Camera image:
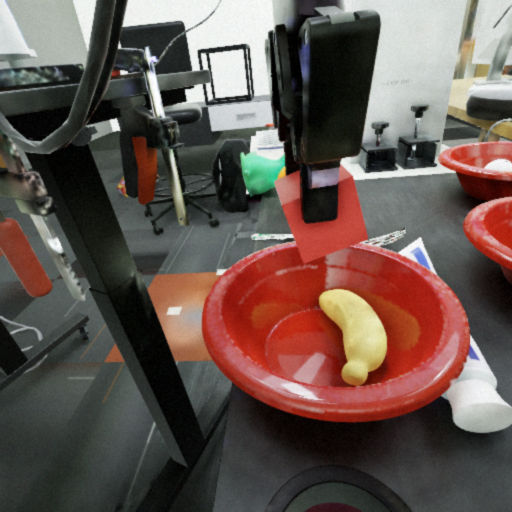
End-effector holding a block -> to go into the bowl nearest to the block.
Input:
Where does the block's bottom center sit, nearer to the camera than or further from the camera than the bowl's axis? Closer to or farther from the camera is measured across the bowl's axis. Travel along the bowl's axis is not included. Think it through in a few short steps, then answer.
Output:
Bottom at (327, 235), bowl at (326, 296)
Gap along the axis ≈ 29.7 mm
Pushed straight in, it lands at (326, 268)
Its miss has a component of 27.3 px further from the camera
Scale that way ≈ 0.78 px/mm
Offset = 27.3 / 0.78 = 35.0 mm
So: Further
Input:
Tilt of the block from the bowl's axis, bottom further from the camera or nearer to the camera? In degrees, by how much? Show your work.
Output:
Bottom at (327, 235)
10 mm back along its center line: (324, 224)
If it were straight, that would be at (327, 223)
The difference has a component of 0.5 px nearer to the camera
At about 0.6 px/mm, that's 0.5 / 0.6 = 0.8 mm
Its top leans asin(0.8 / 10) = 5° that way, so its bottom points further from the camera
So: Further, 5°
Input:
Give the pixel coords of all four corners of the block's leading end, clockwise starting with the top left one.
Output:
(292, 231), (347, 211), (369, 241), (303, 263)
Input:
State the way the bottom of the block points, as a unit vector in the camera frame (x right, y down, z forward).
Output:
[0.35, 0.79, 0.50]
